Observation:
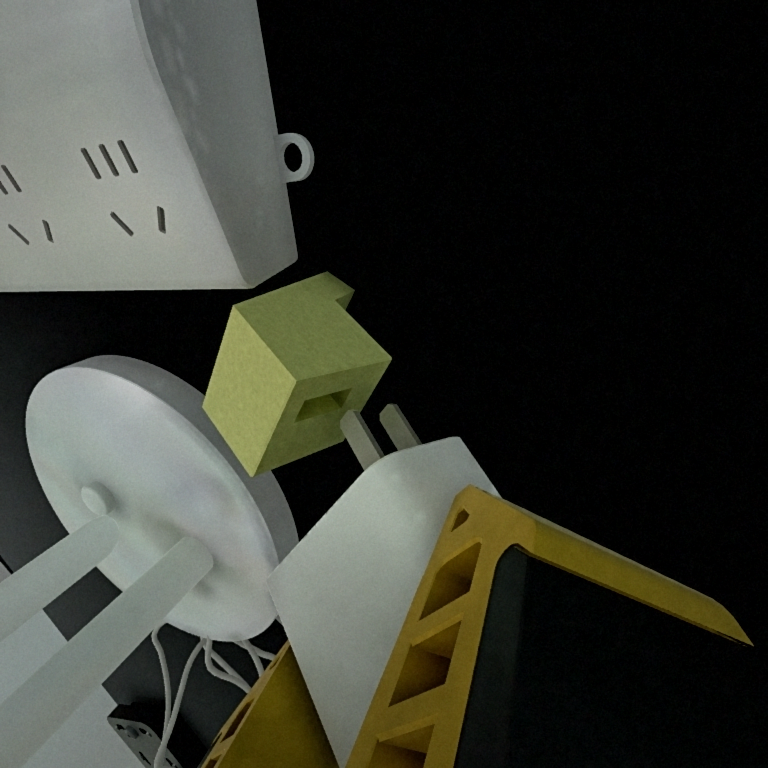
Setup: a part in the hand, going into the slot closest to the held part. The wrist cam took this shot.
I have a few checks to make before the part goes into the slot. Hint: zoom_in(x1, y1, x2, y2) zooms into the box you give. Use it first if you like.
zoom_in(200, 320, 500, 620)
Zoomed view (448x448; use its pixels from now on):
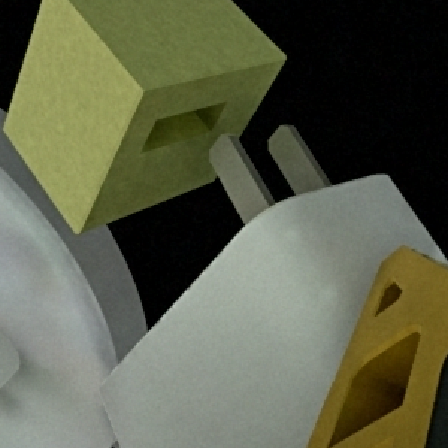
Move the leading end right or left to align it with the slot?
left
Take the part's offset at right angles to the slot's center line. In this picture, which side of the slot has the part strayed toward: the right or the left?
It has strayed toward the right.
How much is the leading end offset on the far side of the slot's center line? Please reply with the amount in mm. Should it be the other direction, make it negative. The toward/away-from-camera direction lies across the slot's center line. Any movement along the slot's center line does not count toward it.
3.9
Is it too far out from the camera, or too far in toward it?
Too far out from the camera, 3.9 mm.
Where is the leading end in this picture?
[249, 136]
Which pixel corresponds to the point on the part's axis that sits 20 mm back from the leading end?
[314, 244]
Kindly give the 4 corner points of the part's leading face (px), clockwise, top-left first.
[224, 129], [290, 120], [271, 143], [205, 154]
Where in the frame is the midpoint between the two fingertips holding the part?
[282, 370]
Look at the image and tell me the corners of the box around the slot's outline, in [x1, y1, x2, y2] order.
[139, 100, 228, 153]
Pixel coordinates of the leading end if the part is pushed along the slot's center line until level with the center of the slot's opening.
[223, 107]
